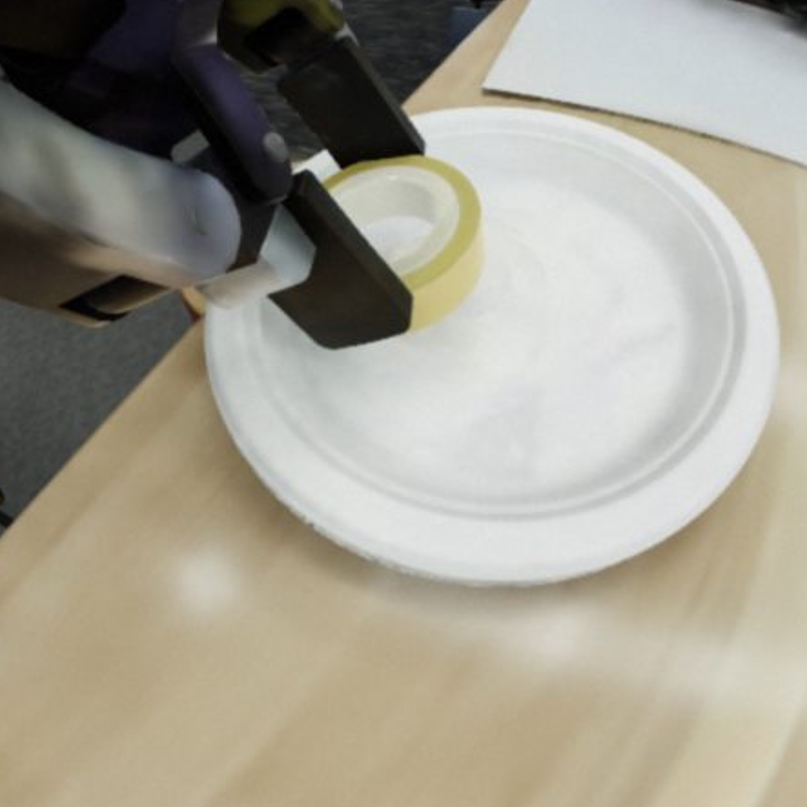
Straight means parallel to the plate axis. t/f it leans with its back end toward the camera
true
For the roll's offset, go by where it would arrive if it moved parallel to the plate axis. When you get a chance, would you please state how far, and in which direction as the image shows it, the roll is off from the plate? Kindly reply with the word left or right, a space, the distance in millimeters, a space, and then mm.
left 26.4 mm
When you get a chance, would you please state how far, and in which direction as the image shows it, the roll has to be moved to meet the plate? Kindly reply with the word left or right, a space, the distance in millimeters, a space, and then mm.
right 26.4 mm
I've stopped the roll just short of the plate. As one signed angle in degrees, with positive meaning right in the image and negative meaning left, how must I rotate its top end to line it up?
7°
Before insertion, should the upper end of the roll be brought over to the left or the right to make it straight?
right
